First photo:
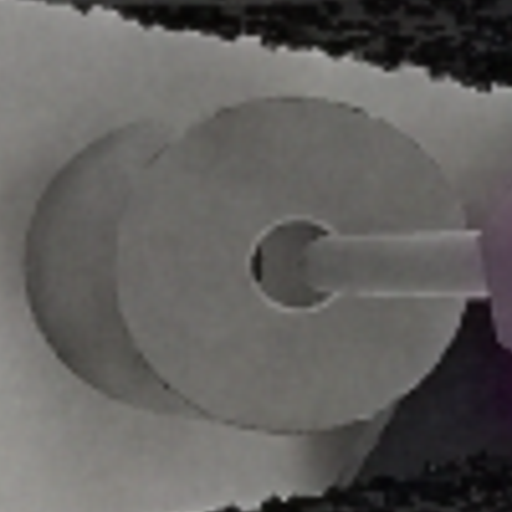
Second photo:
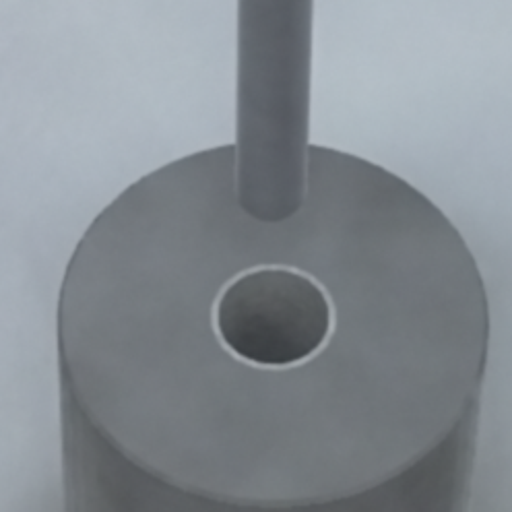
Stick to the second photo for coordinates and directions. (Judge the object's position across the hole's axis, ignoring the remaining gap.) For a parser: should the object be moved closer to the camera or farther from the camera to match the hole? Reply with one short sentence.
It should be moved closer to the camera.

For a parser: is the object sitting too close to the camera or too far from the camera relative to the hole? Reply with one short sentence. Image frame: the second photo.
It is too far from the camera.

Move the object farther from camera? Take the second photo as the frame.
No
